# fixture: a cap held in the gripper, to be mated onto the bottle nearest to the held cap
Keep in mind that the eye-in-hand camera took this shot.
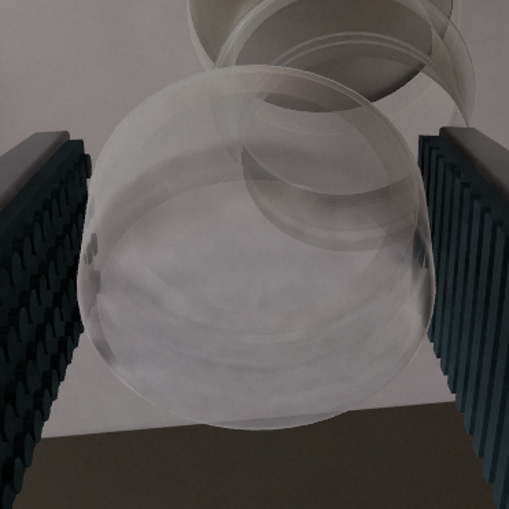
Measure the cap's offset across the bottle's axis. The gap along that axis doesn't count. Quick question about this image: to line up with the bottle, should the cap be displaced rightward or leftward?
It should be displaced rightward.
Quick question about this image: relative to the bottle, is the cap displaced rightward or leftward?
It's displaced leftward.
